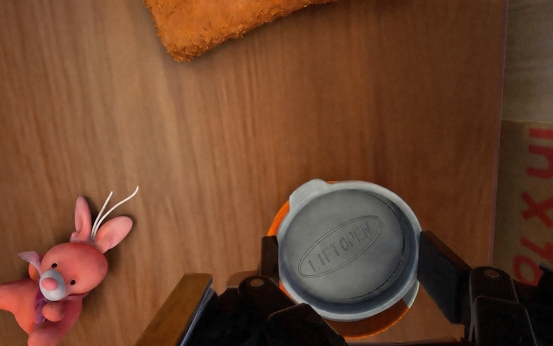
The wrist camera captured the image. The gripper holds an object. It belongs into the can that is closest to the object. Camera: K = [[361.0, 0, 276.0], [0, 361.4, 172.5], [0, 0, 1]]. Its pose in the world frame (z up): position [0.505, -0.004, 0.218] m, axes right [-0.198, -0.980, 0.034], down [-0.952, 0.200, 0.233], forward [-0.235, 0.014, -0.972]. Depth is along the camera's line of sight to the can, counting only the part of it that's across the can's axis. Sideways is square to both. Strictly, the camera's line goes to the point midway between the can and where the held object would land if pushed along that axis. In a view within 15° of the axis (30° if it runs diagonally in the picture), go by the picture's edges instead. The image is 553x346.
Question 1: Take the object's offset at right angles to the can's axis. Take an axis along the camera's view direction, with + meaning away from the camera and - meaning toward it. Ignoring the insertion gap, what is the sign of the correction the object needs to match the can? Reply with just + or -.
+
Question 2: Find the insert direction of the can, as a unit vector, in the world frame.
[0.00, 0.00, -1.00]
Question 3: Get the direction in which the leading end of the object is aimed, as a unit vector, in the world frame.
[-0.01, -0.02, -1.00]
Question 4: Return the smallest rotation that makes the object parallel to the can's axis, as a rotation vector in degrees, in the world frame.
[1, 0, 0]
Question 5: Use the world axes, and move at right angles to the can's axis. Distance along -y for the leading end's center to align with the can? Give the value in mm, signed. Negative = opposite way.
2
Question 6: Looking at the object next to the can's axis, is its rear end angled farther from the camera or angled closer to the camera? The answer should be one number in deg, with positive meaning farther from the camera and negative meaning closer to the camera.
-1
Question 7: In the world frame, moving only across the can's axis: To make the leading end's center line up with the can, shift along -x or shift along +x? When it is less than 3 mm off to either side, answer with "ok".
-x
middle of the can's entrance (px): (354, 281)
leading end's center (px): (344, 245)
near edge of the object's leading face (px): (317, 189)
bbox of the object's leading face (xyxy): [279, 182, 409, 302]
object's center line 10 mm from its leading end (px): (349, 255)
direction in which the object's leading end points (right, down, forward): [-0.02, -0.23, 0.97]
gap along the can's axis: 2 mm
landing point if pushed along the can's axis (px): (343, 243)
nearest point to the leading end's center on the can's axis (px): (355, 284)
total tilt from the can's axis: 1 deg
